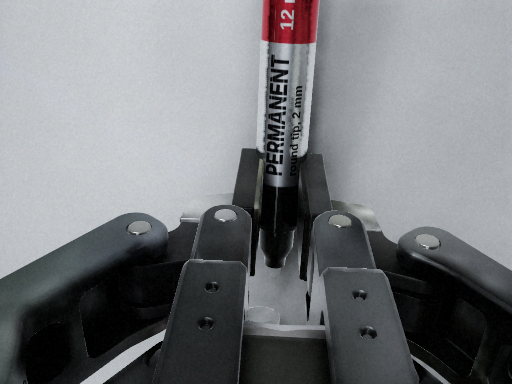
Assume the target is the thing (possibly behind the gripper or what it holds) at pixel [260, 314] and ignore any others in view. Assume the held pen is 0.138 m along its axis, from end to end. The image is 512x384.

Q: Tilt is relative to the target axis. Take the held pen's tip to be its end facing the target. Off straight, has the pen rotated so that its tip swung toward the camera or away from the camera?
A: Away from the camera
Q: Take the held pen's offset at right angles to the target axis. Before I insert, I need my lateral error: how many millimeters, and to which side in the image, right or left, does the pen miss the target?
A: 4.2 mm, right
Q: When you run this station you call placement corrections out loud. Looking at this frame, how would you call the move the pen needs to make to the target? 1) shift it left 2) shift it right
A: 1
